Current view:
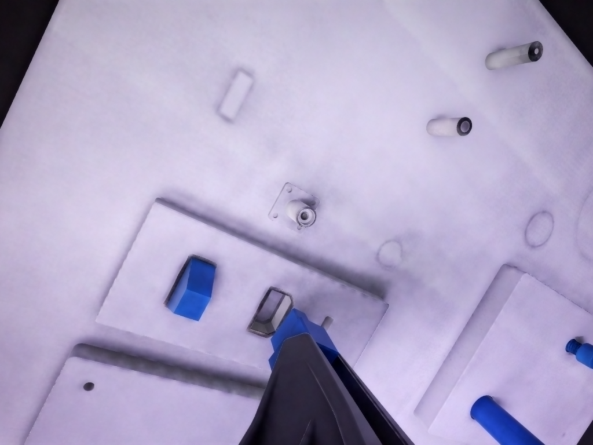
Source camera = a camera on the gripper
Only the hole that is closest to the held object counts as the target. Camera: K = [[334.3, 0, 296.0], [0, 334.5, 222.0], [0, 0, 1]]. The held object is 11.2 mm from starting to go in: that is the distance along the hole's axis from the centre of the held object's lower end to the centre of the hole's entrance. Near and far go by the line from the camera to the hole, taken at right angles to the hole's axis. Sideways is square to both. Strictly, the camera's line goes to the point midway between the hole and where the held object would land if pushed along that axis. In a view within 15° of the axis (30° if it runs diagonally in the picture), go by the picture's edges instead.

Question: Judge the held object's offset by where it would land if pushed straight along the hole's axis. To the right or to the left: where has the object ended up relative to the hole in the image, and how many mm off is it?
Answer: To the right, 3.5 mm
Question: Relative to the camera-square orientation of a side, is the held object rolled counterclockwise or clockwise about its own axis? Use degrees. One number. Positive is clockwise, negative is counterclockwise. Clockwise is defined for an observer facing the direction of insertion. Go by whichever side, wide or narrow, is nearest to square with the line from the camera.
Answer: -35
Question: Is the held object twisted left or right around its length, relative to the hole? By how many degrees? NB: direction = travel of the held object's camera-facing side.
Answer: 5 deg right
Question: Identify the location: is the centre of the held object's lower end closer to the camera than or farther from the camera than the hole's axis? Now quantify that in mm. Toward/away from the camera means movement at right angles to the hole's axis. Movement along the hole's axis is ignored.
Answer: 2.6 mm farther
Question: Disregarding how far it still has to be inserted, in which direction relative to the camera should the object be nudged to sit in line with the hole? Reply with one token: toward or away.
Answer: toward
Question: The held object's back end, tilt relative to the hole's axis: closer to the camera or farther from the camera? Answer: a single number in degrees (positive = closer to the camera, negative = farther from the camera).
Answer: -1
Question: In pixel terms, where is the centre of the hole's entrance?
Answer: [272, 313]
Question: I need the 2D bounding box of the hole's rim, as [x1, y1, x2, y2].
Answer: [251, 290, 290, 334]
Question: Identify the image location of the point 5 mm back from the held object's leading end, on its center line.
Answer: [292, 335]
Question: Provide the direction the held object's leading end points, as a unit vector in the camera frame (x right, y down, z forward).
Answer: [-0.27, -0.30, 0.92]
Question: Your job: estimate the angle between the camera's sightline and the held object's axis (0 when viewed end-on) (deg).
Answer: 38
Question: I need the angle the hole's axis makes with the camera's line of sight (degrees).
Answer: 33
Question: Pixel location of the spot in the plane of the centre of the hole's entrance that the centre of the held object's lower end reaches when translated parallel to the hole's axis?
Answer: [281, 314]
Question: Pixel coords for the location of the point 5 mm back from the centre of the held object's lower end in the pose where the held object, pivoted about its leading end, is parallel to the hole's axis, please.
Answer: [293, 334]
